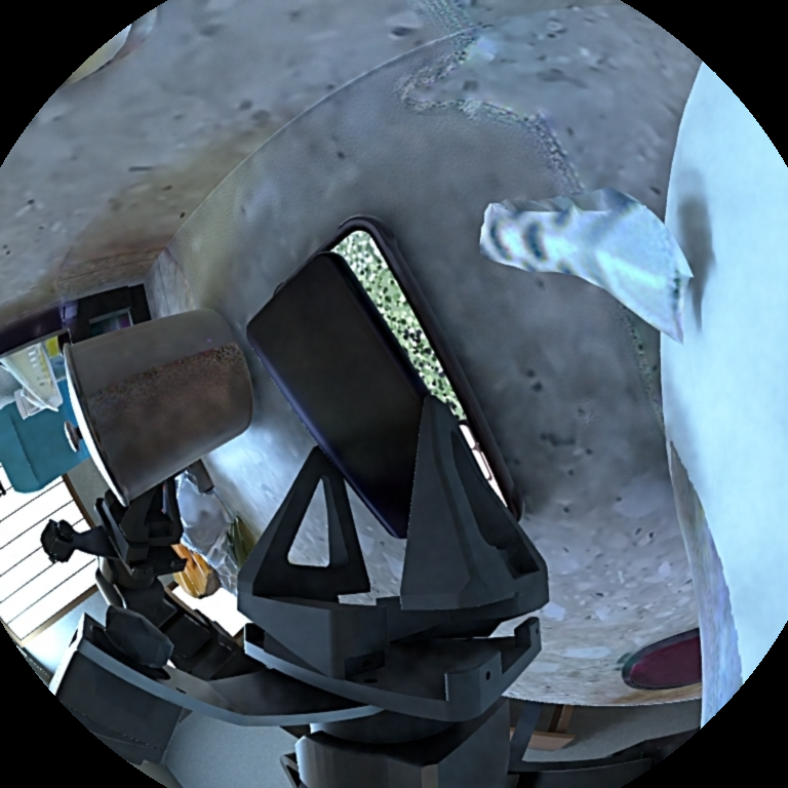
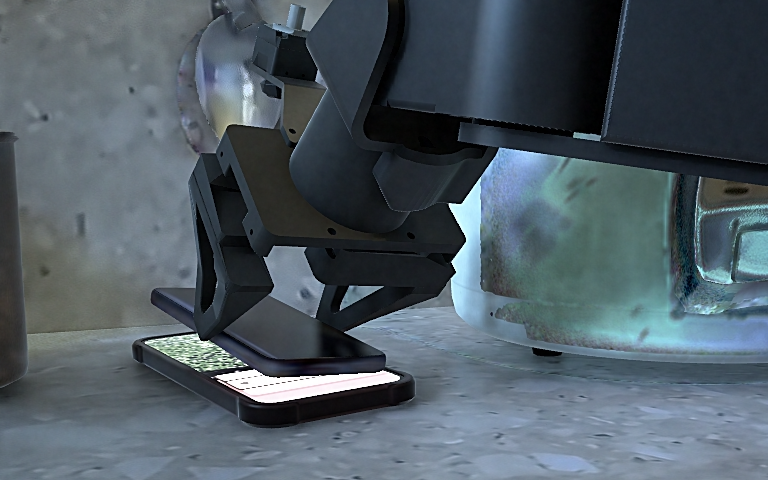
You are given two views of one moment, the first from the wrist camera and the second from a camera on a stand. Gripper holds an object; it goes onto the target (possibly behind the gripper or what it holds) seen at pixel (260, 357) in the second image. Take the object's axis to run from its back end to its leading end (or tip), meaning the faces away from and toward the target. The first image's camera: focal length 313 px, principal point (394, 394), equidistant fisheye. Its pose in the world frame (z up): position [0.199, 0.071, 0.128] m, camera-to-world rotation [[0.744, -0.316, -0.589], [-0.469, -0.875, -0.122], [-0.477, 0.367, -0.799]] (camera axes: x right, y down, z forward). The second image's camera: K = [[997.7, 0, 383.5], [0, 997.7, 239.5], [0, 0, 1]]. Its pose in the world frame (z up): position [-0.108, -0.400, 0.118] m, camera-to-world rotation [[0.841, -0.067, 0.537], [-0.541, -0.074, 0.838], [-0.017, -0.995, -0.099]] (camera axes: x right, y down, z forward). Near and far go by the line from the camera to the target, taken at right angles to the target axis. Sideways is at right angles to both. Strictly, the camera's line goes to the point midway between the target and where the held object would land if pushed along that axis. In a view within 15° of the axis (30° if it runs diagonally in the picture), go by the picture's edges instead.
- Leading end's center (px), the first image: (372, 417)
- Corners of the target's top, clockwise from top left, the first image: (265, 299), (363, 204), (527, 529), (402, 540)
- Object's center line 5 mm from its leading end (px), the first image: (368, 423)
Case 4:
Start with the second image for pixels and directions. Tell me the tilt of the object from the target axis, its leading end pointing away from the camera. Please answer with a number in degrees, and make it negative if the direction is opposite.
3.1
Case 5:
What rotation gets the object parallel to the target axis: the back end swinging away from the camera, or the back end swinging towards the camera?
Away
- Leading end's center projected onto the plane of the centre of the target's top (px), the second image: (259, 357)
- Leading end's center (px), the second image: (258, 335)
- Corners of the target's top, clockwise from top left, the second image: (124, 340), (261, 323), (426, 377), (259, 406)
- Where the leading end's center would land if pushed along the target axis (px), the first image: (385, 408)
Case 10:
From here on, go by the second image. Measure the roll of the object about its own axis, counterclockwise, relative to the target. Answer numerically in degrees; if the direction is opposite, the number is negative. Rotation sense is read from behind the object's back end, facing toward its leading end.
1.5
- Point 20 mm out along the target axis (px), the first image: (362, 425)
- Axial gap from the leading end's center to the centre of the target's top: 11 mm
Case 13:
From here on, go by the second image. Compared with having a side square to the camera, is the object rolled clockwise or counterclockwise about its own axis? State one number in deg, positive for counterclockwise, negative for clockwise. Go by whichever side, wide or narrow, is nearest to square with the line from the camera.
28.7
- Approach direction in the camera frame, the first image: [0.48, -0.37, 0.80]
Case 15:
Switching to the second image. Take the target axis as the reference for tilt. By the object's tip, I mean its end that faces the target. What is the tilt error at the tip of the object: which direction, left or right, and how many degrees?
Left, 8.2°
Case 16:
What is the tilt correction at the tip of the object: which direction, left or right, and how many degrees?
Right, 8.2°
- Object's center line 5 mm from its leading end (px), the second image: (259, 325)
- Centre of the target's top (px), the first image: (385, 407)
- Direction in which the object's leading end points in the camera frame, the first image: [0.34, -0.42, 0.84]
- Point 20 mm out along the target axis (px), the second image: (259, 318)
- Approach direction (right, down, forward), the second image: [0.02, 0.99, 0.10]
